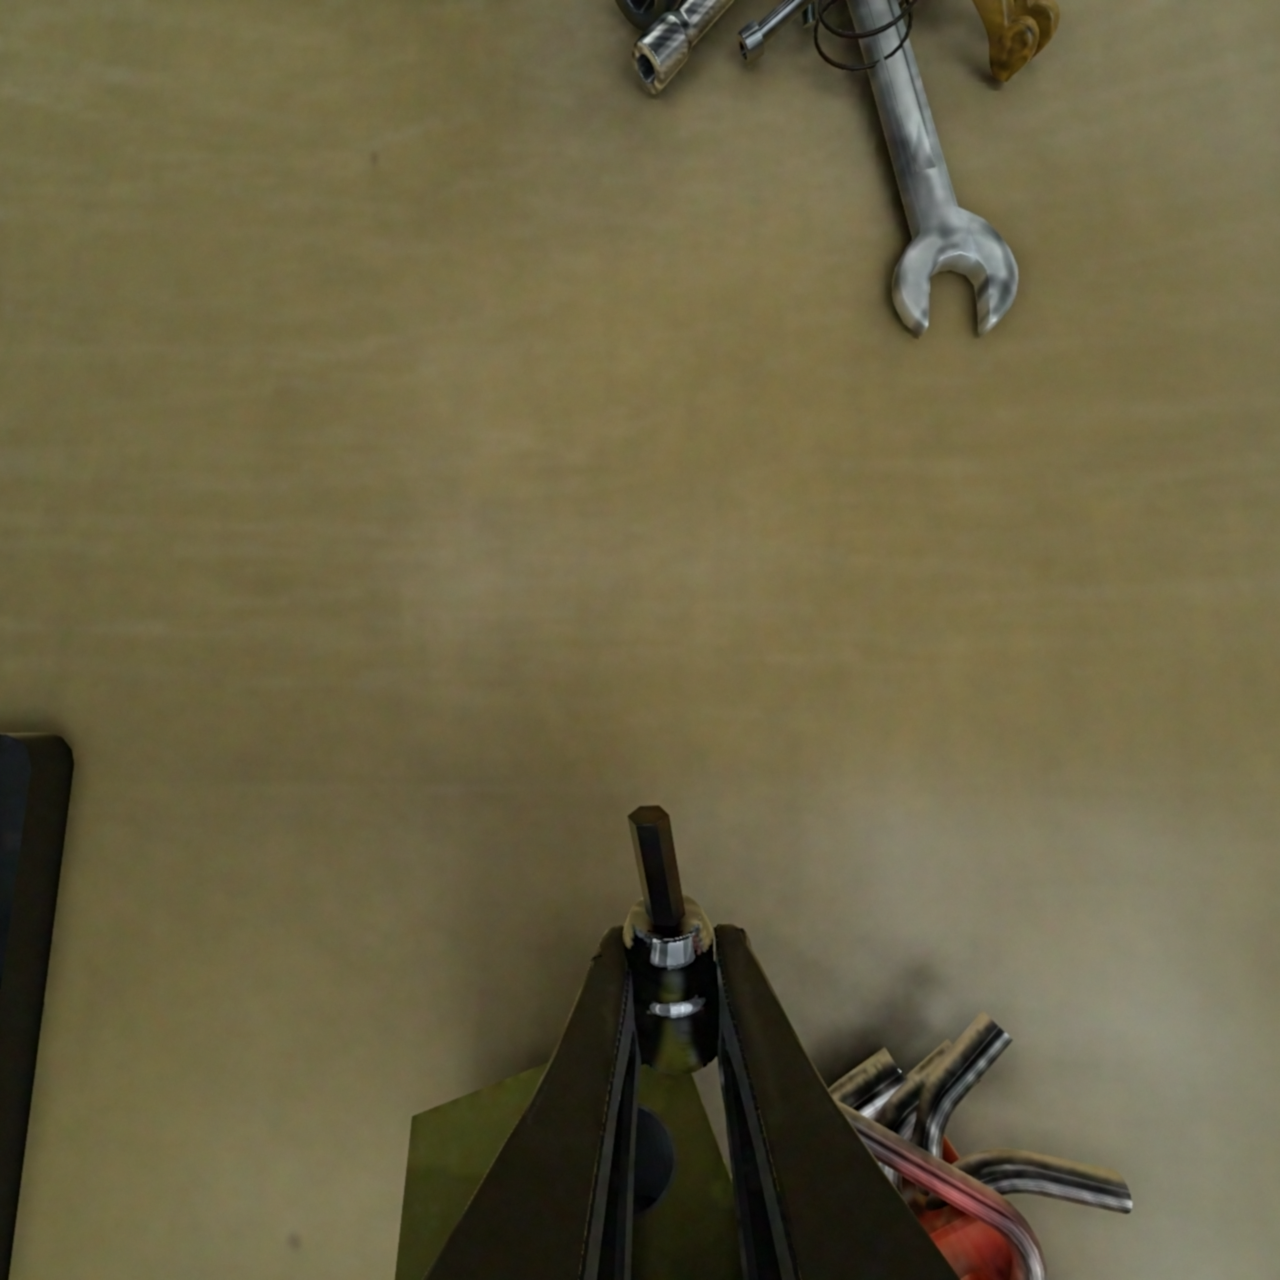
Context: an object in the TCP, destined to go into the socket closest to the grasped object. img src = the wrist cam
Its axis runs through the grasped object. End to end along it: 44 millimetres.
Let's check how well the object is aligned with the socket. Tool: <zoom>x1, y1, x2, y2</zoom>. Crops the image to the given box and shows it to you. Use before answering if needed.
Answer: <zoom>210, 570, 920, 1280</zoom>
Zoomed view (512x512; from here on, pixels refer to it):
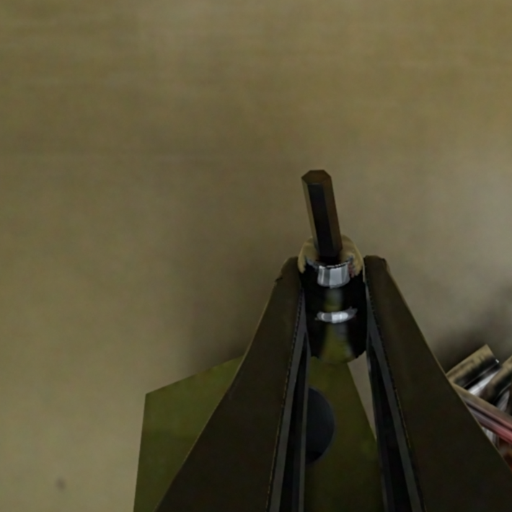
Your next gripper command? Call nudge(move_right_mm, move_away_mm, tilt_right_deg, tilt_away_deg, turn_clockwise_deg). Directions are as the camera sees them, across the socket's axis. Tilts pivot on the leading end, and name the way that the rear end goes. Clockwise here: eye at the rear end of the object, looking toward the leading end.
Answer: nudge(-12.2, -4.8, -1, -1, 0)
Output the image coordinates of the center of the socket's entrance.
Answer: (297, 421)
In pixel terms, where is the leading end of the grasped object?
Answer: (335, 333)
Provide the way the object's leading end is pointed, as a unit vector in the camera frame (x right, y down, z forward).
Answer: [0.10, 0.95, 0.29]
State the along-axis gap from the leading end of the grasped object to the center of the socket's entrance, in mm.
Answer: 18 mm
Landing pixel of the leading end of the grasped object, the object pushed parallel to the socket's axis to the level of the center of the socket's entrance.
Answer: (342, 384)
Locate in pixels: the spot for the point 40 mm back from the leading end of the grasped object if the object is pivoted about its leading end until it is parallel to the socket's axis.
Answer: (316, 193)
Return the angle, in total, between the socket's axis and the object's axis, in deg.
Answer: 1 degree
